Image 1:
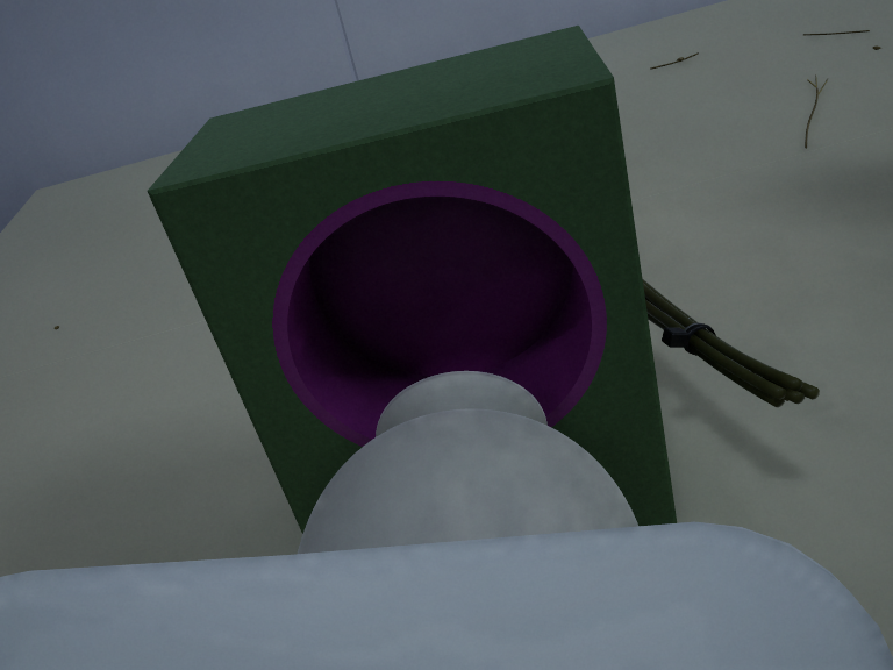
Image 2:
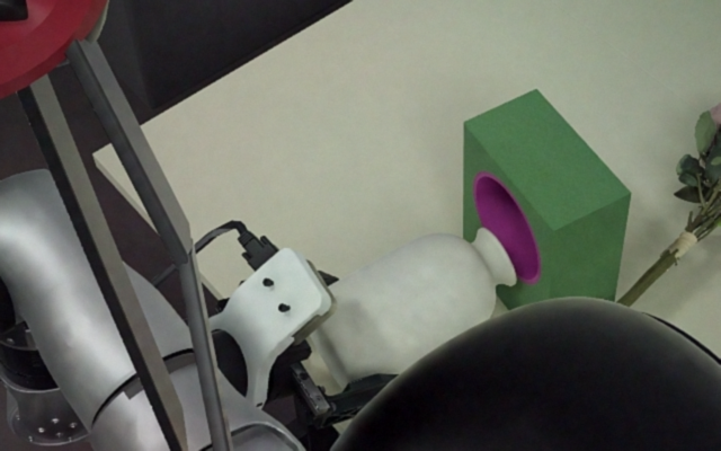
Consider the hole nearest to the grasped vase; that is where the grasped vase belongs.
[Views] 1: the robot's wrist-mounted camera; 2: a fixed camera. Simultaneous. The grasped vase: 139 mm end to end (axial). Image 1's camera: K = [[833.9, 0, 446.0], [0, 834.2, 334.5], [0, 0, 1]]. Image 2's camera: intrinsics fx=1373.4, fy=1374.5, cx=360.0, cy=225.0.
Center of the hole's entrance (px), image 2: [506, 228]
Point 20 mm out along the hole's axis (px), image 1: [438, 380]
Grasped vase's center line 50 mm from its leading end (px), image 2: [437, 290]
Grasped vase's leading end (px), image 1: [461, 437]
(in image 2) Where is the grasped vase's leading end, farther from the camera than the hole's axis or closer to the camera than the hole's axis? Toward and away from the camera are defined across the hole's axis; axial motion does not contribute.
Farther
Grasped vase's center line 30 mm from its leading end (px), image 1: [466, 523]
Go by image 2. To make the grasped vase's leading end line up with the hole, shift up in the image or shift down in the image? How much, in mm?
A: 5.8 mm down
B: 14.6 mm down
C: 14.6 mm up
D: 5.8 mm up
C
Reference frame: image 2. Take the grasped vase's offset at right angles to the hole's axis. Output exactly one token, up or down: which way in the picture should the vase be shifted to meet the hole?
up
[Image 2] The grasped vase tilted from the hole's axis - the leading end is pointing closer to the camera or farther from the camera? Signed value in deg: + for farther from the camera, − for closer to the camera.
-4.4
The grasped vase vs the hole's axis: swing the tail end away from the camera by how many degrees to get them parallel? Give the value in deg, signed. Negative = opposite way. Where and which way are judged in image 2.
-4.4
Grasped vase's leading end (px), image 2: [498, 255]
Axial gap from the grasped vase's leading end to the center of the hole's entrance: 5.0 mm
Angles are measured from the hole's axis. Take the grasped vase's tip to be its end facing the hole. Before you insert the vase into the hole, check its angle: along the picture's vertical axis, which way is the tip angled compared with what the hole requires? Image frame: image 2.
Up
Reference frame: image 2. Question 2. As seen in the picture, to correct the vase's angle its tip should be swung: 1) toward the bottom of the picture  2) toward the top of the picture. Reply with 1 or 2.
1
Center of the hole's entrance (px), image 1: [439, 337]
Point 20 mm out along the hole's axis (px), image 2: [481, 240]
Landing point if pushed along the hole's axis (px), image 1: [461, 425]
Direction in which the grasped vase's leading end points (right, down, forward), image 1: [-0.03, -0.59, 0.81]
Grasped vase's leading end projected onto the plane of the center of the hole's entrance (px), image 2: [504, 253]
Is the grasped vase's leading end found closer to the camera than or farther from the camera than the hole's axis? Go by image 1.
Farther
